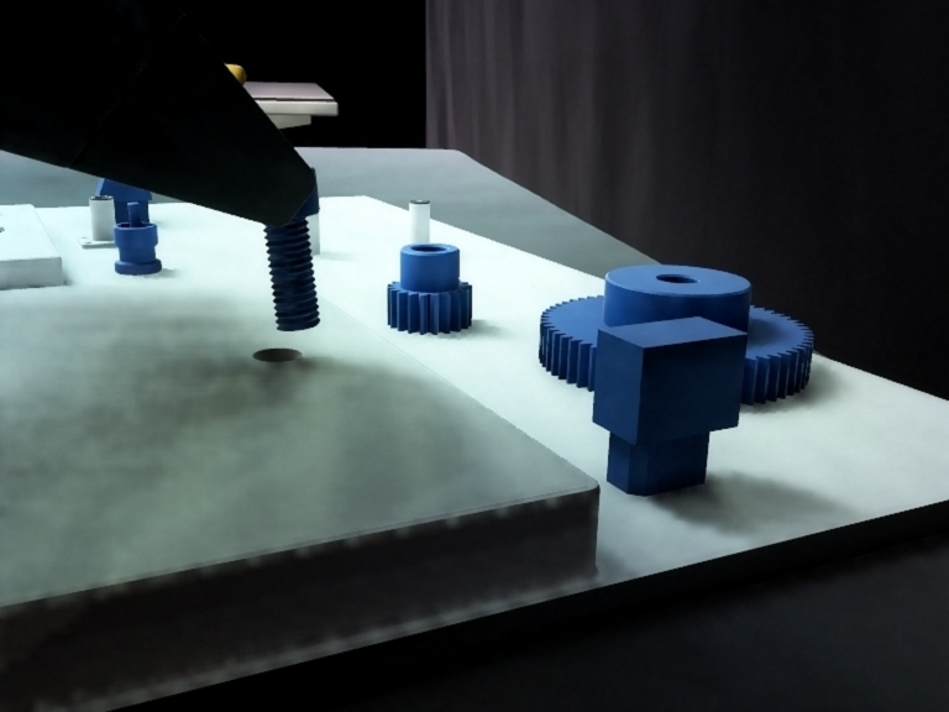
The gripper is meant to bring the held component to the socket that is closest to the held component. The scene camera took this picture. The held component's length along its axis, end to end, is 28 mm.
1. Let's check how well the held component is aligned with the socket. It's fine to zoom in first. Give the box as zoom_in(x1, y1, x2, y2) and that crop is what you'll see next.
zoom_in(200, 180, 430, 410)
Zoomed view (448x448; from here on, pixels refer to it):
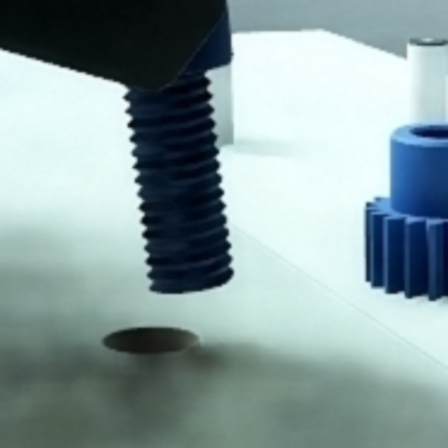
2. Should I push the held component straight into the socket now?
Not yet. Tilt the held component's top 6 degrees right, pivoting on its bottom. Move the held component 4 mm left and 2 mm away from the camera. Then slide it straight in.
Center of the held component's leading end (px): (192, 282)
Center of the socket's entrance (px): (151, 339)
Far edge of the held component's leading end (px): (191, 273)
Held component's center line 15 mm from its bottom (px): (171, 125)
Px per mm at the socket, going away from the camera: 2.9
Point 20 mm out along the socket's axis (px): (144, 133)
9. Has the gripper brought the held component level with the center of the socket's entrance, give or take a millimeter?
No
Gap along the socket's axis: 6 mm
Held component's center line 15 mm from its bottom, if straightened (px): (187, 125)
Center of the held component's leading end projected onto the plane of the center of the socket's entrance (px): (193, 345)
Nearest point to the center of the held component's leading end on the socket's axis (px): (149, 277)
